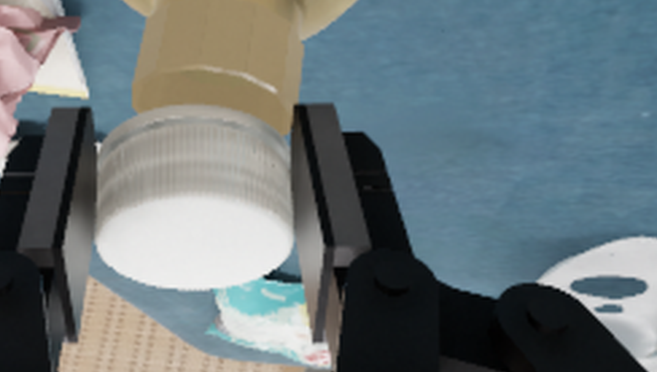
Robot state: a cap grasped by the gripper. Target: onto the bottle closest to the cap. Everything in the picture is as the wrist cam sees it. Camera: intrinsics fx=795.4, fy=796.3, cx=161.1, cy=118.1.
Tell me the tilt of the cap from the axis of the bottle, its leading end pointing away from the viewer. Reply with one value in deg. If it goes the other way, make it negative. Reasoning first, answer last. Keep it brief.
If it were straight, the cap would be seen about 66° from end-on
It's seen about 56° from end-on
Its back end leans 66 - 56 = 10° toward the viewer, so its leading end points away from the viewer
Answer: 10
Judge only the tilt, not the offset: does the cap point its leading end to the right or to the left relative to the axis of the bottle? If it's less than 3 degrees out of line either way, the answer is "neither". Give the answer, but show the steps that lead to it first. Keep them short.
Leading end at [193, 163]
10 mm back along its center line: [193, 207]
If it were straight, that would be at [185, 211]
The difference has a component of 7.8 px to the right
At about 5.29 px/mm, that's 7.8 / 5.29 = 1.5 mm
Its back end leans asin(1.5 / 10) = 9° that way, so its leading end points to the left
Answer: Left
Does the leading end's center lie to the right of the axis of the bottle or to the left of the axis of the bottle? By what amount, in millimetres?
Left, 1.9 mm
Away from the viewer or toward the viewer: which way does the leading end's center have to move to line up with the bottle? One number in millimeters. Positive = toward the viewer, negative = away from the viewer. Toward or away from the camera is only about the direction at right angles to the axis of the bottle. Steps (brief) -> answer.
Leading end at [193, 163], bottle at [211, 110]
Gap along the axis ≈ 8.6 mm
Pushed straight on, it lands at [199, 125]
Its miss has a component of 16.9 px away from the viewer
Scale that way ≈ 2.36 px/mm
Offset = 16.9 / 2.36 = 7.2 mm
Answer: 7.2
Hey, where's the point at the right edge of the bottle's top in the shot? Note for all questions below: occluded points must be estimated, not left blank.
[295, 123]
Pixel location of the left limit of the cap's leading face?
[96, 159]
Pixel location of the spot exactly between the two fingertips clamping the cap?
[192, 163]
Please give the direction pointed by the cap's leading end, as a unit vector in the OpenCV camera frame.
[0.02, -0.79, 0.61]
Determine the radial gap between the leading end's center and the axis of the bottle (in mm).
7.4 mm
